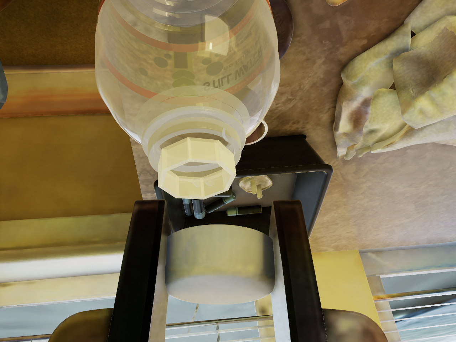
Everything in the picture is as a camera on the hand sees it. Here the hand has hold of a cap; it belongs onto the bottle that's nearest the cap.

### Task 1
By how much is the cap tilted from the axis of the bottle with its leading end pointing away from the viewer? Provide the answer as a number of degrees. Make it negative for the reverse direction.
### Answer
-1
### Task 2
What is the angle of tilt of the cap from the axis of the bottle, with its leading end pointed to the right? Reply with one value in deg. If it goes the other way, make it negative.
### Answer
5
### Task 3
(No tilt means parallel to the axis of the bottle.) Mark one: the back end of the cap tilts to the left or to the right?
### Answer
left
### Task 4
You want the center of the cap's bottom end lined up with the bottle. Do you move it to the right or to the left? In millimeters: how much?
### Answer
Left, 4.4 mm
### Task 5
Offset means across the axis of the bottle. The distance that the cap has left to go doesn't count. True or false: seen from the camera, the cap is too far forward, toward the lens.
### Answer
True
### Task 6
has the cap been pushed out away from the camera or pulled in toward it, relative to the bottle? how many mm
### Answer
pulled in toward the camera, 5.2 mm
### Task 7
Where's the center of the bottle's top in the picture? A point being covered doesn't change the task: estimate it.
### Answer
[197, 180]
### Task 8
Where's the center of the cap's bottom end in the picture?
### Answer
[218, 247]
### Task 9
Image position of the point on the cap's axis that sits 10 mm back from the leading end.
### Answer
[218, 287]
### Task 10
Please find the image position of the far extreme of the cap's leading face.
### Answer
[219, 266]
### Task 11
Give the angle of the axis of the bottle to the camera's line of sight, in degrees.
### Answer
58°
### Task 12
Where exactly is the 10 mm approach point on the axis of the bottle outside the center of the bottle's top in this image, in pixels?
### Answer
[199, 211]
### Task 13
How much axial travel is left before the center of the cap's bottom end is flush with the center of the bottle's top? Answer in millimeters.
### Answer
23.4 mm
